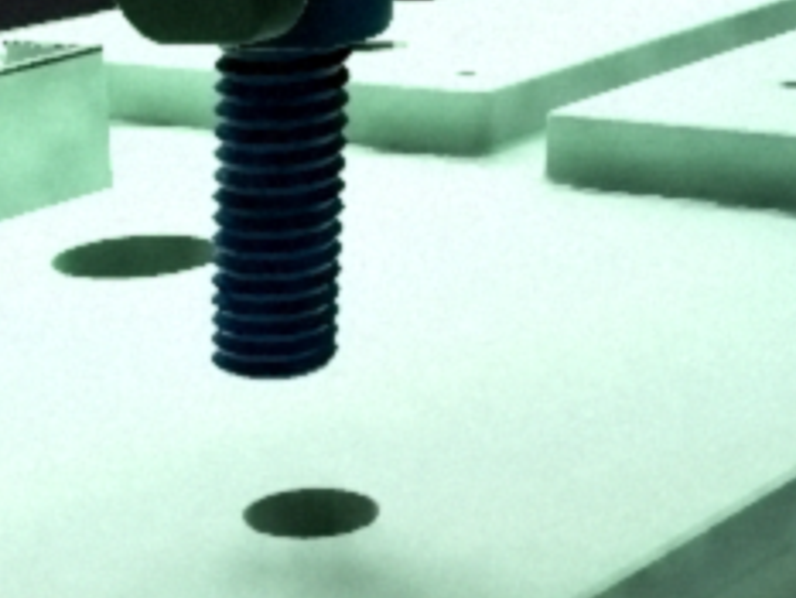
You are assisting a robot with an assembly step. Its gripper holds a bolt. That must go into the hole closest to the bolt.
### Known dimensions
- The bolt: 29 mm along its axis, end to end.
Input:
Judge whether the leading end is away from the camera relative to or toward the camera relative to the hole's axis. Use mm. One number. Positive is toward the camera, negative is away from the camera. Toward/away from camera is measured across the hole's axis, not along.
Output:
-1.2
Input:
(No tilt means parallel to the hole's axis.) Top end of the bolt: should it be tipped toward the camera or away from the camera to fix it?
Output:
away
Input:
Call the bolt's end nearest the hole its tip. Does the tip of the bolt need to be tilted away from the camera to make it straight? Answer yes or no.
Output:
no
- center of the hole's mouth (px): (310, 511)
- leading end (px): (274, 360)
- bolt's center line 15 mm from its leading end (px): (280, 122)
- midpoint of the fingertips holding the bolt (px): (313, 13)
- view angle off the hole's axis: 69°
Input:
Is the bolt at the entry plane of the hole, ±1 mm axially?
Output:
no
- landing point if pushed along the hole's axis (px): (279, 506)
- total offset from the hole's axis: 2.4 mm
